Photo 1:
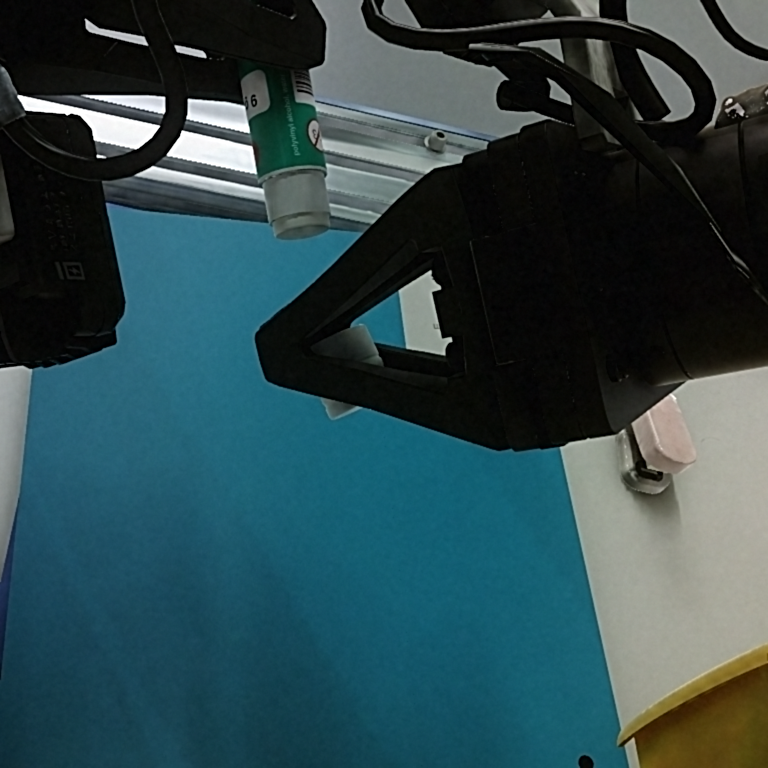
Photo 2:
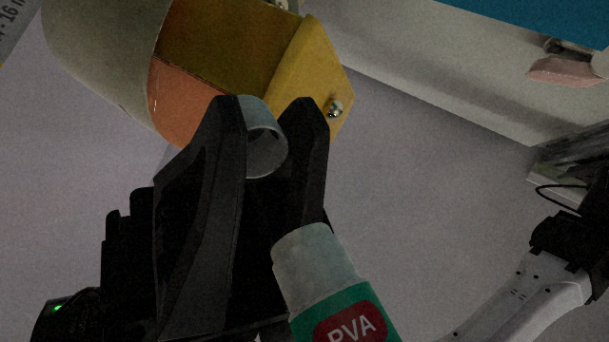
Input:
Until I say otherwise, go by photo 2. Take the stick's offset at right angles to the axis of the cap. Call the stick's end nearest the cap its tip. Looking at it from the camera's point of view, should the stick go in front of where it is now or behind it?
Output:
front

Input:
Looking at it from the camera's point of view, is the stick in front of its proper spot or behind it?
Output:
behind

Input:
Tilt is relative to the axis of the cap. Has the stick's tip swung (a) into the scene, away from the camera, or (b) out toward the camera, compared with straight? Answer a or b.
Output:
b
